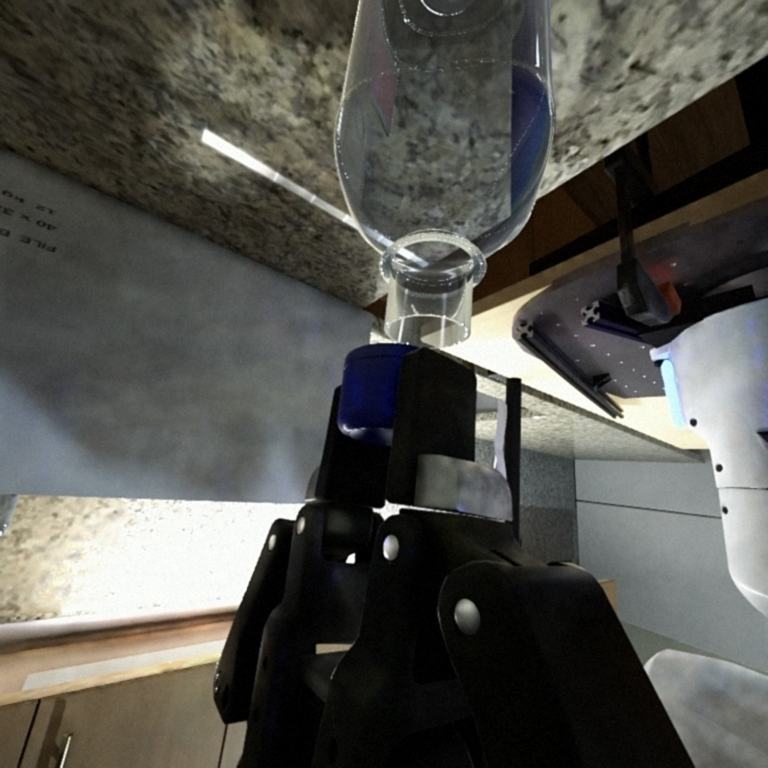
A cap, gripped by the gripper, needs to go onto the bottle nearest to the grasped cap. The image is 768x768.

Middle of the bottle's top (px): (426, 332)
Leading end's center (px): (394, 366)
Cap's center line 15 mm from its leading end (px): (390, 413)
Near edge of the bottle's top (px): (430, 312)
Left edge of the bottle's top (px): (383, 329)
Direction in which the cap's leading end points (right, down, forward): [0.09, -0.93, 0.36]
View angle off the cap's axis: 66°
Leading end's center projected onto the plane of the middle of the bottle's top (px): (397, 338)
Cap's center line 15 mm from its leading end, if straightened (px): (389, 414)
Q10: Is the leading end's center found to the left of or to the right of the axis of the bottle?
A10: Left
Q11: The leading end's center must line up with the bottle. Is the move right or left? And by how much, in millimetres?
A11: Right, 9 mm
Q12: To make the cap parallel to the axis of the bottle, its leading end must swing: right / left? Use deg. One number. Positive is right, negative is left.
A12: 1
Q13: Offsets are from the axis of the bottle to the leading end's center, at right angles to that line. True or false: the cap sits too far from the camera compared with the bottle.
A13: True
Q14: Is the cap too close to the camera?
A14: No.
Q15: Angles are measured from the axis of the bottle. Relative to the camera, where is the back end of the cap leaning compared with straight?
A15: Toward the camera
